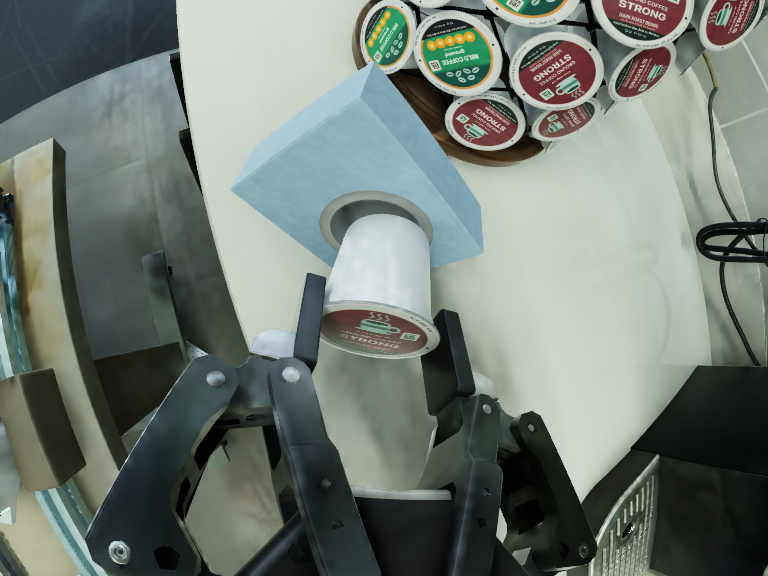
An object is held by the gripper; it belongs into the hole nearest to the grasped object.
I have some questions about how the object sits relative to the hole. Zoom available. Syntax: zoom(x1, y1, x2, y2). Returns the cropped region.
zoom(280, 170, 490, 380)
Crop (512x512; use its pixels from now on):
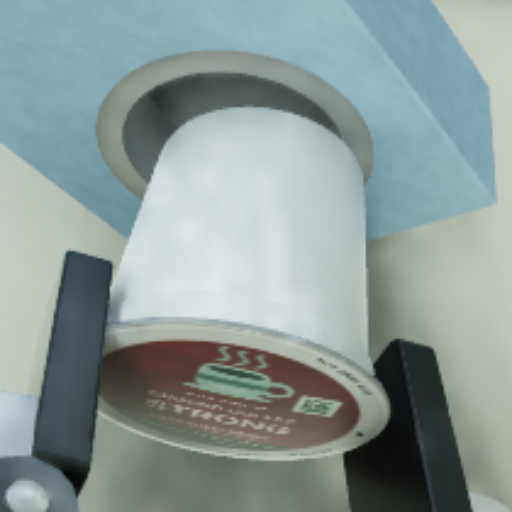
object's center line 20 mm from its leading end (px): [245, 266]
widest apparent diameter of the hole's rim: 224 px
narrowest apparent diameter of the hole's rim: 143 px

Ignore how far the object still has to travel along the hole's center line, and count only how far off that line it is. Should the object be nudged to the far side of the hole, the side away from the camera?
No
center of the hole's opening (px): [232, 152]

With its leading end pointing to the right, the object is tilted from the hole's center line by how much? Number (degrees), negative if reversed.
1

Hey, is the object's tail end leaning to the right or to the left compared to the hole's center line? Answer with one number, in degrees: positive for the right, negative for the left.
-1
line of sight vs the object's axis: 52 degrees
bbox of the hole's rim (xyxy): [122, 72, 345, 218]
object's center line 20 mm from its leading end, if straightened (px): [247, 266]
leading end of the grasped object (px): [261, 172]
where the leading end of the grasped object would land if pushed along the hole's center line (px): [262, 166]
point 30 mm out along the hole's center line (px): [207, 298]
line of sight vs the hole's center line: 51 degrees
